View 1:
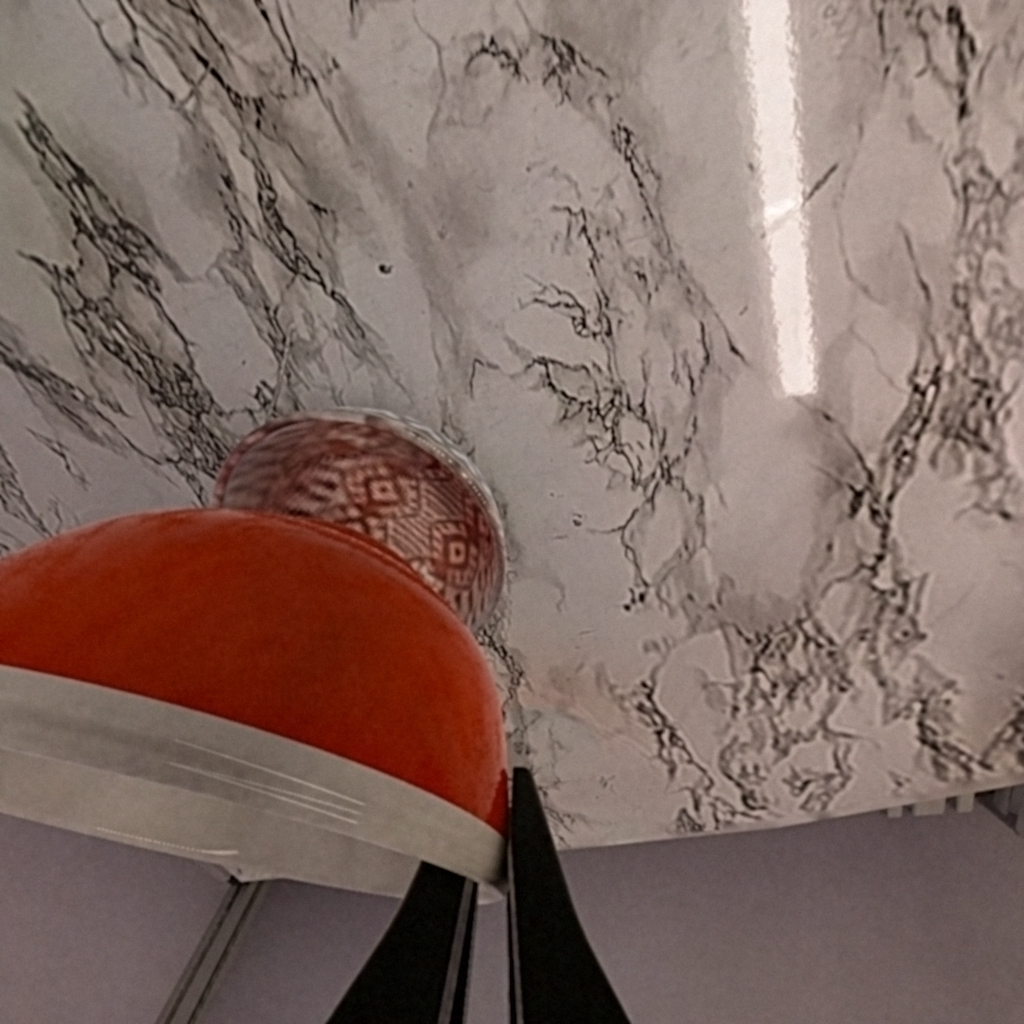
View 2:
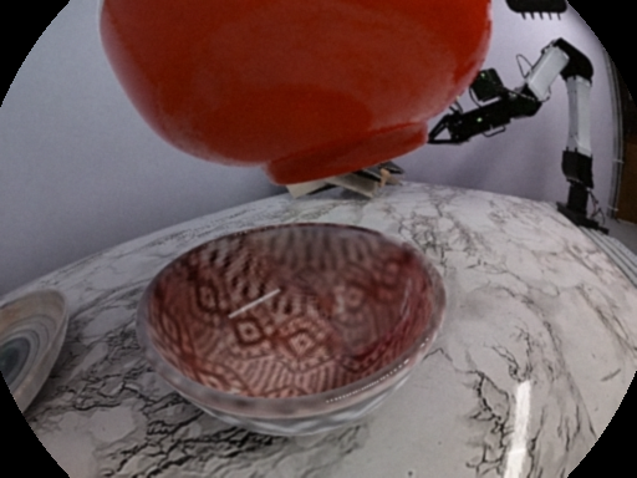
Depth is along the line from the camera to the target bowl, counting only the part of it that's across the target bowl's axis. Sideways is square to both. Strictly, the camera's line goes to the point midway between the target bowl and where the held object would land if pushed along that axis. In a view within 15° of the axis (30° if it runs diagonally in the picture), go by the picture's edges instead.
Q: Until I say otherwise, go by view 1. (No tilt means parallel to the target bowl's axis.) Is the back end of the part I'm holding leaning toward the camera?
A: No.
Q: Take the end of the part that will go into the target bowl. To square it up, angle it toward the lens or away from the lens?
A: Away from the lens
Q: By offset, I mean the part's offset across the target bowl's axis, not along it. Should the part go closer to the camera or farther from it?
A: Farther
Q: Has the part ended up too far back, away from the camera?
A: No
